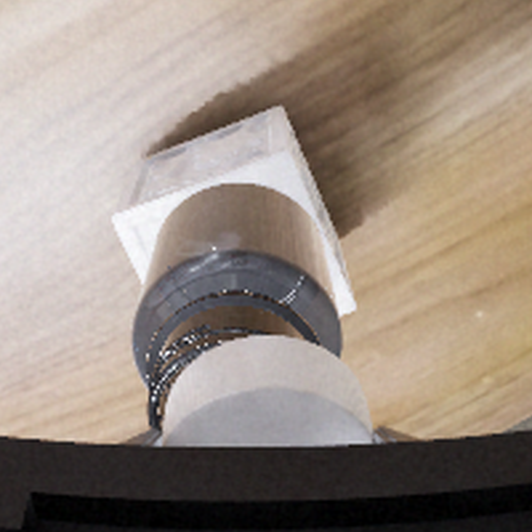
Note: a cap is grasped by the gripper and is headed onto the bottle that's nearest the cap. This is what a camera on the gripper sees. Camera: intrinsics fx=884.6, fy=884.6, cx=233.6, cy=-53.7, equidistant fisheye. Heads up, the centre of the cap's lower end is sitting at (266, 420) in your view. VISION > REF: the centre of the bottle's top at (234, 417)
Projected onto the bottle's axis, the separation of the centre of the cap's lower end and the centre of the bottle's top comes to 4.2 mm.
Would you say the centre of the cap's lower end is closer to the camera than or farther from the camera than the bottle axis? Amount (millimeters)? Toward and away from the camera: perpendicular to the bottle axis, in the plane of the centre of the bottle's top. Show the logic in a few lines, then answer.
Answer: Leading end at (266, 420), bottle at (234, 417)
Gap along the axis ≈ 4.2 mm
Pushed straight on, it lands at (266, 408)
Its miss has a component of 8.8 px closer to the camera
Scale that way ≈ 4.25 px/mm
Offset = 8.8 / 4.25 = 2.1 mm
=> closer, 2.1 mm

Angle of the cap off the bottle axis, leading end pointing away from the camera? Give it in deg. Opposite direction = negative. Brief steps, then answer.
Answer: Leading end at (266, 420)
10 mm back along its center line: (267, 450)
If it were straight, that would be at (267, 451)
The difference has a component of 0.6 px closer to the camera
At about 4.44 px/mm, that's 0.6 / 4.44 = 0.1 mm
Its tail end leans asin(0.1 / 10) = 1° that way, so its leading end points farther from the camera
=> 1
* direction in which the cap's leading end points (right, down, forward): [0.01, -0.04, 1.00]
